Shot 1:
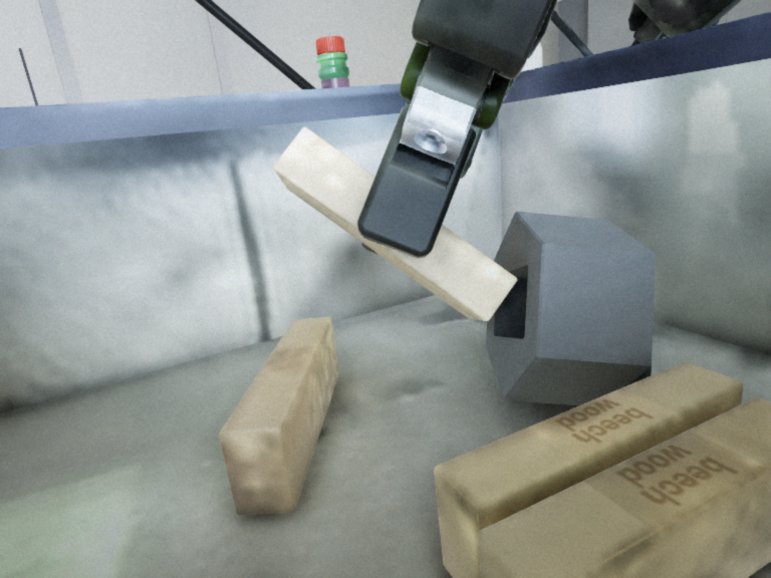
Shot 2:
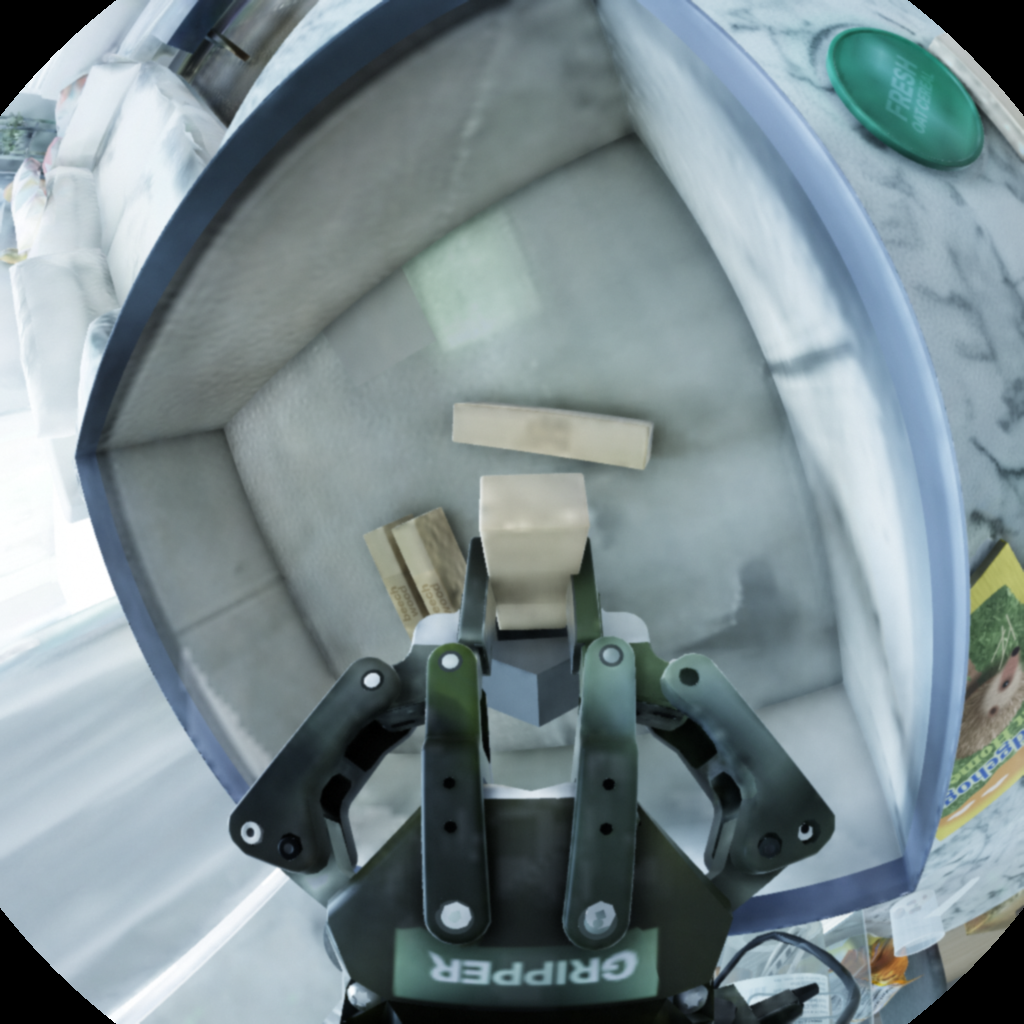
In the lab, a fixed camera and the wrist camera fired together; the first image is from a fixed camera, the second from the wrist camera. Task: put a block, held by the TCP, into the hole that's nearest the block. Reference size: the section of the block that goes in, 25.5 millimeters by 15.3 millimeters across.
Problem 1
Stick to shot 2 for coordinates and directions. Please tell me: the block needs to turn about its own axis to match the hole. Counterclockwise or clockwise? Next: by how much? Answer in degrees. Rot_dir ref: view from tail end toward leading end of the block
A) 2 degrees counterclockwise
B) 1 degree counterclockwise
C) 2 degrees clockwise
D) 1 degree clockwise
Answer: A

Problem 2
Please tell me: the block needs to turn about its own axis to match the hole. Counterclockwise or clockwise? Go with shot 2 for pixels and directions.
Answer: Counterclockwise

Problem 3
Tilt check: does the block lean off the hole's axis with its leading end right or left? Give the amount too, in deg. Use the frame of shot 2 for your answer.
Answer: 0 degrees

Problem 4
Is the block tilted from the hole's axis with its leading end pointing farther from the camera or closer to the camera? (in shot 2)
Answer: Farther

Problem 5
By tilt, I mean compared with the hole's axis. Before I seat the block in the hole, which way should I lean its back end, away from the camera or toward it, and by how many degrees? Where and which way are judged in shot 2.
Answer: Away from the camera, by 32 degrees.

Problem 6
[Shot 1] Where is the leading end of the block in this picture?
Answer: [492, 301]

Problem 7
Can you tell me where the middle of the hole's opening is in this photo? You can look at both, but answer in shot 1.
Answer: [509, 304]

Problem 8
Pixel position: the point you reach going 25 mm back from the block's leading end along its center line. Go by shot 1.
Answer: [426, 252]

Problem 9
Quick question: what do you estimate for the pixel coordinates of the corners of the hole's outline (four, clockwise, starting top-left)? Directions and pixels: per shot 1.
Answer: [497, 275], [528, 264], [524, 339], [493, 336]

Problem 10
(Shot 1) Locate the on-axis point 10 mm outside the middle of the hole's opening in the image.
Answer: [477, 301]

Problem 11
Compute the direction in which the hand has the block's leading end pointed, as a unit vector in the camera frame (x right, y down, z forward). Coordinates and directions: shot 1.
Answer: [0.81, 0.59, 0.00]

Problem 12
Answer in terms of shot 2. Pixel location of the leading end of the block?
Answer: [531, 610]

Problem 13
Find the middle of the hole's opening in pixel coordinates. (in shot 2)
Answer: [533, 620]

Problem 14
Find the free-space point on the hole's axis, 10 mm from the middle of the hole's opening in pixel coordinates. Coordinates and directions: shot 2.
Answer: [532, 600]

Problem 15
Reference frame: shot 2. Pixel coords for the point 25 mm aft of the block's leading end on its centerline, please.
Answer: [530, 585]

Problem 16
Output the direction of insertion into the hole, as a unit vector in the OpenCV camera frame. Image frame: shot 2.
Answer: [0.07, 0.89, 0.44]

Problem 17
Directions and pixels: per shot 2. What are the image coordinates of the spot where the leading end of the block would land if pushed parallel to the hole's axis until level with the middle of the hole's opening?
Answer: [532, 621]

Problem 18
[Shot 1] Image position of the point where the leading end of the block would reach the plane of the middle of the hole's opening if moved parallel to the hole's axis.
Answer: [509, 302]
